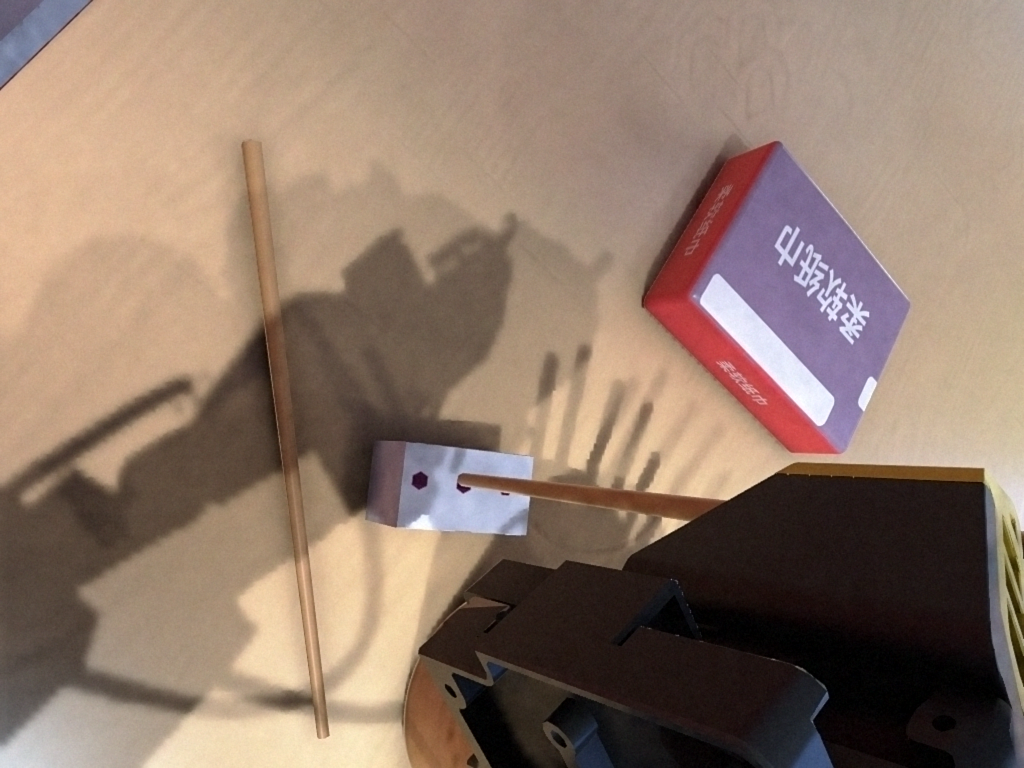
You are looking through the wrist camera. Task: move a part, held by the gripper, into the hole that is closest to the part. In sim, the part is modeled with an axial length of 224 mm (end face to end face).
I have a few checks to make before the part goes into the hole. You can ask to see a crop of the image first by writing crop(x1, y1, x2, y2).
crop(410, 430, 520, 540)
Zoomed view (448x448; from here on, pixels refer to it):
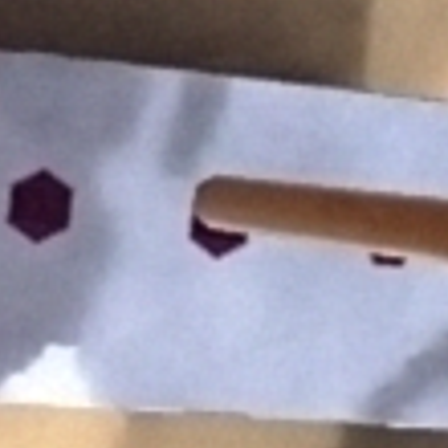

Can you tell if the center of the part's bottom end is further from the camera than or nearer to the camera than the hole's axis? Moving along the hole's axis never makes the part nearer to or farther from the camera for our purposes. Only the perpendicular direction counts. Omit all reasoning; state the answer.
Nearer

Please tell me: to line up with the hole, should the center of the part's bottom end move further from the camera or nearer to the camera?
Further

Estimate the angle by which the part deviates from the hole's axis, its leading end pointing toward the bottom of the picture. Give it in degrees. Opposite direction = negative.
-1

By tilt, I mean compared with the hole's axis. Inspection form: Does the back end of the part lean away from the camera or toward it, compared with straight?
The back end leans 4° away from the camera.

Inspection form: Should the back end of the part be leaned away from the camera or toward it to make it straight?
The back end should be leaned 4° toward the camera.

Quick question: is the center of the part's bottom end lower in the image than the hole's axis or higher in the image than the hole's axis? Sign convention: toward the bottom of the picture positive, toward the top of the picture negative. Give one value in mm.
-1.9
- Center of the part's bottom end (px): (213, 200)
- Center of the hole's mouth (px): (220, 222)
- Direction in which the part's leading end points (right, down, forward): [-0.56, 0.03, 0.83]
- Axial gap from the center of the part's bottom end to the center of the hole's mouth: 9.5 mm
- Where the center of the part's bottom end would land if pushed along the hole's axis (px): (166, 195)
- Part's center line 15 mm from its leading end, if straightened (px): (292, 209)
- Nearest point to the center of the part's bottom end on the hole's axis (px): (267, 228)
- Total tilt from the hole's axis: 4°
